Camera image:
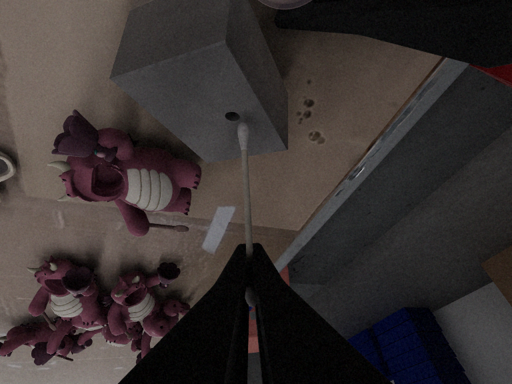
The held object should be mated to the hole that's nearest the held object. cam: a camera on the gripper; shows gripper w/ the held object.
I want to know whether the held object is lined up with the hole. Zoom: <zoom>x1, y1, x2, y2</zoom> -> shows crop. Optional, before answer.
<zoom>190, 90, 290, 190</zoom>
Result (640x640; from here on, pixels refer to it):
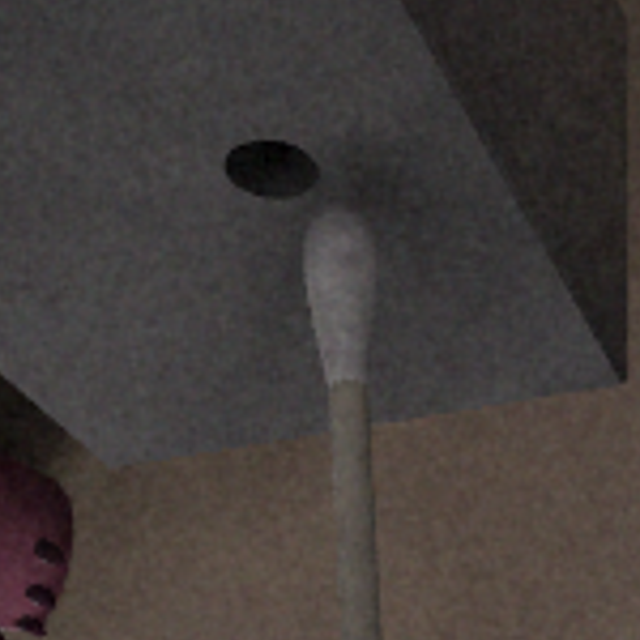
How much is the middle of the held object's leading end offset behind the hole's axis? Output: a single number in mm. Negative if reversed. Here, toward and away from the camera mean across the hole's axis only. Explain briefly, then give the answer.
Leading end at [338, 201], hole at [271, 170]
Gap along the axis ≈ 1.2 mm
Pushed straight in, it lands at [339, 187]
Its miss has a component of 10.1 px away from the viewer
Scale that way ≈ 9.25 px/mm
Offset = 10.1 / 9.25 = 1.1 mm
So: 1.1
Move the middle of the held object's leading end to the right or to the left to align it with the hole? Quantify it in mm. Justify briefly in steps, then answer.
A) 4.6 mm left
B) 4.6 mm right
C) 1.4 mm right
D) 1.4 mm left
Leading end at [338, 201], hole at [271, 170]
Gap along the axis ≈ 1.2 mm
Pushed straight in, it lands at [339, 187]
Its miss has a component of 69.5 px to the right
Scale that way ≈ 15.23 px/mm
Offset = 69.5 / 15.23 = 4.6 mm
So: A
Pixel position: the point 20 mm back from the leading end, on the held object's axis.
[353, 473]
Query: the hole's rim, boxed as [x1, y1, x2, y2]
[223, 140, 318, 198]
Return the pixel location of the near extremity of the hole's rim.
[272, 140]
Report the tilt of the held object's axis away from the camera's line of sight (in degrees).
55 degrees
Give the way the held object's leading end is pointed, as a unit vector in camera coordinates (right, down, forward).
[-0.06, -0.93, 0.35]
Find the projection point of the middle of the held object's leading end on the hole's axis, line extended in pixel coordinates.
[270, 184]
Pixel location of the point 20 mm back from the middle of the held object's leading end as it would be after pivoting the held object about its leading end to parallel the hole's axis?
[319, 470]
